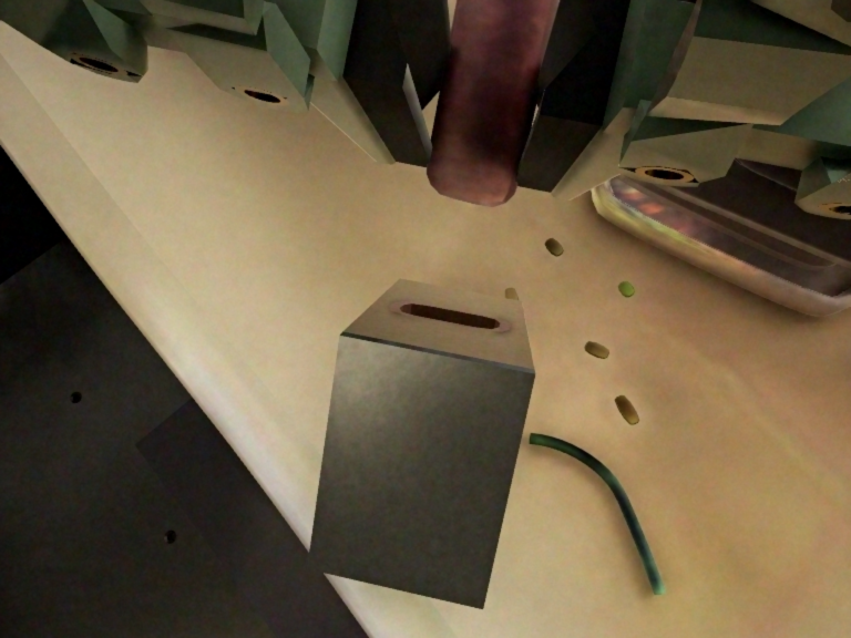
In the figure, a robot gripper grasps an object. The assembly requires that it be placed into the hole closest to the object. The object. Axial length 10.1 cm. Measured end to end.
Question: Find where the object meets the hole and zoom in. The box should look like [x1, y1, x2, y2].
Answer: [200, 0, 650, 450]
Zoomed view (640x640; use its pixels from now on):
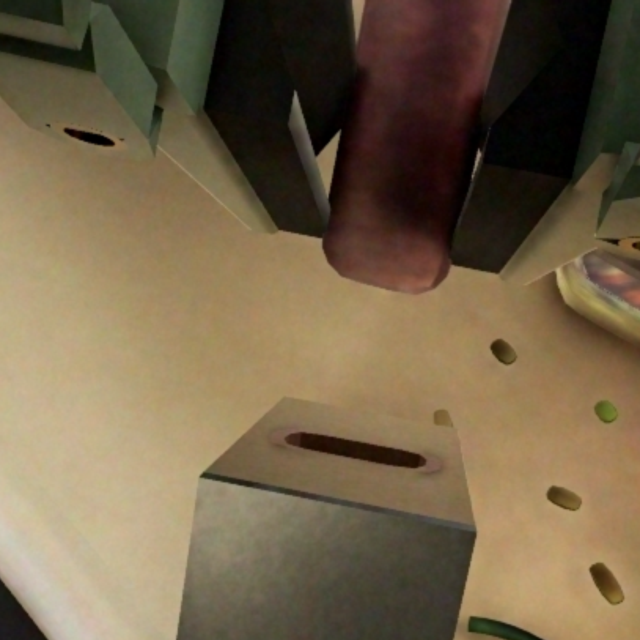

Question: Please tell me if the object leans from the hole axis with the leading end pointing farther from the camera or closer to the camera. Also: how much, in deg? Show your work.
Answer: If it were straight, the object would be seen about 88° from end-on
It's seen about 88° from end-on
Its back end leans 88 - 88 = 0°
Answer: 0 degrees

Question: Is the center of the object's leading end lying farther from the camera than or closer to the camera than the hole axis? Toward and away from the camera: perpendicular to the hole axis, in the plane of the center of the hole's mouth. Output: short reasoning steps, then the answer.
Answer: Leading end at x=383, y=288, hole at x=355, y=449
Gap along the axis ≈ 24.0 mm
Pushed straight in, it lands at x=353, y=453
Its miss has a component of 3.9 px closer to the camera
Scale that way ≈ 1.51 px/mm
Offset = 3.9 / 1.51 = 2.6 mm
Answer: Closer

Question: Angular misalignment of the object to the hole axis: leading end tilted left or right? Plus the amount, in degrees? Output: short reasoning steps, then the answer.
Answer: Leading end at x=383, y=288
30 mm back along its center line: x=427, y=61
If it were straight, that would be at x=424, y=60
The difference has a component of 2.9 px right
At about 7.57 px/mm, that's 2.9 / 7.57 = 0.4 mm
Its back end leans asin(0.4 / 30) = 1° that way, so its leading end points left
Answer: Left, 1 degree

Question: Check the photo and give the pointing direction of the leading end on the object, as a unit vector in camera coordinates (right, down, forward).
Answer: [-0.18, 0.95, 0.24]
